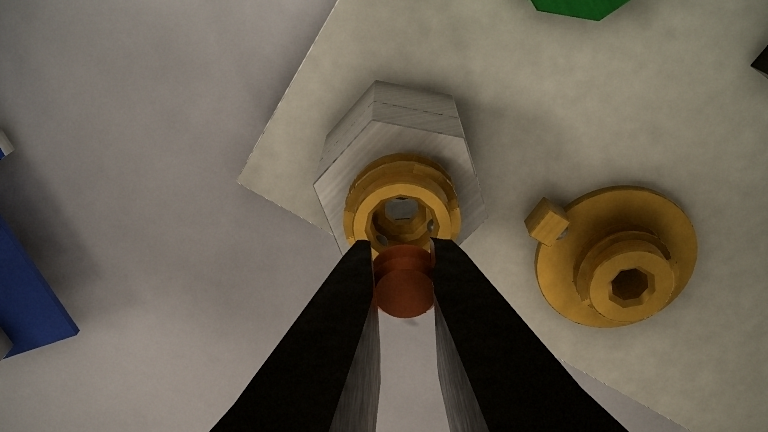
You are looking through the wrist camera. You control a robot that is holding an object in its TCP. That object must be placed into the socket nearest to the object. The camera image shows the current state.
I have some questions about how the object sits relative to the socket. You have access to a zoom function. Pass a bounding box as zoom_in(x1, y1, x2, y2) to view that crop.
zoom_in(290, 140, 490, 340)
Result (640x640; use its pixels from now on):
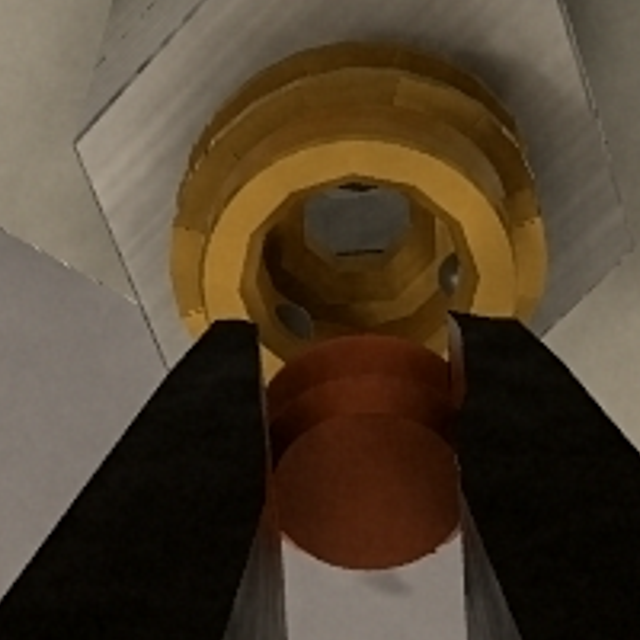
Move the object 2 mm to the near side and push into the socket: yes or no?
No. That move goes the wrong way. Tilt the object's tail end 4° to the near side, pivoting on its leading end. Move the object 2 mm to the far side. Then push it straight in.
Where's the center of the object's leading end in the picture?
(366,415)
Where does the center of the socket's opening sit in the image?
(359,284)
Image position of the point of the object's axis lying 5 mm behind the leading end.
(368,470)
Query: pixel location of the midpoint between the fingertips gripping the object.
(367,431)
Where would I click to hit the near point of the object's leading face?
(364,320)
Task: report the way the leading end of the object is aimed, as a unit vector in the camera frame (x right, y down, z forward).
[0.01, -0.50, 0.87]
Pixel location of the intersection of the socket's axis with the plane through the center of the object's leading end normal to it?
(363,446)
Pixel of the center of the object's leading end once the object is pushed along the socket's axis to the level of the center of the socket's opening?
(362,256)
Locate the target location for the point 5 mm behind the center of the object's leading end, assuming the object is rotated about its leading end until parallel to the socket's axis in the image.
(367,464)
